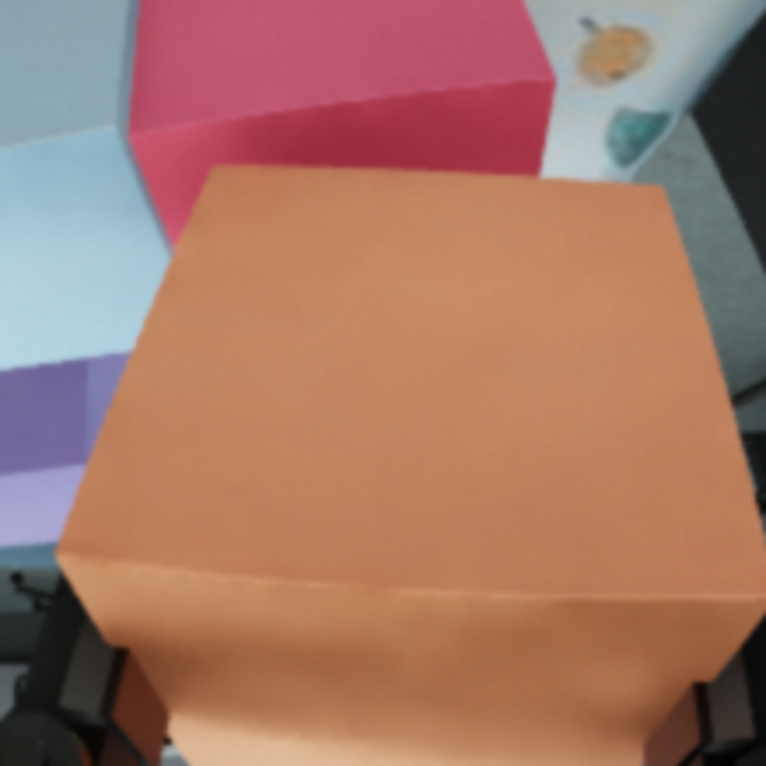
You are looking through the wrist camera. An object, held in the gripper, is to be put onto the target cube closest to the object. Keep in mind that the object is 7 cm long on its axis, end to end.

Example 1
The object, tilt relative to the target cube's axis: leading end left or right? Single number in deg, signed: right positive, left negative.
11

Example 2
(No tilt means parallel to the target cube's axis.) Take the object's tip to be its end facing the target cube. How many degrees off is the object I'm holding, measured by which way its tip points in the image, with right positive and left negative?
11°

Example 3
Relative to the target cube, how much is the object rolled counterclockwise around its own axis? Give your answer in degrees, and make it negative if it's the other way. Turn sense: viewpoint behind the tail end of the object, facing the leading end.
-2

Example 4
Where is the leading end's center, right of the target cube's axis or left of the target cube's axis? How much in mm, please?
right, 9.8 mm

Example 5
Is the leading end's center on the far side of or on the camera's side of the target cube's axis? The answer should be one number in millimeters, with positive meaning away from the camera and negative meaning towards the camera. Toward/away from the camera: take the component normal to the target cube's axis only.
1.6

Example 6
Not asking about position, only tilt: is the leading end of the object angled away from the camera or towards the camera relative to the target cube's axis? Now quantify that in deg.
away, 19°
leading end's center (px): (430, 338)
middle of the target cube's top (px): (357, 233)
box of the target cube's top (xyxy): [124, 76, 560, 348]
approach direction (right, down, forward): [-0.14, -0.85, 0.50]
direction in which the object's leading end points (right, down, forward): [0.08, -0.68, 0.73]
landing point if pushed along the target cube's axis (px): (408, 229)
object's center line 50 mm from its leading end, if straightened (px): (484, 617)
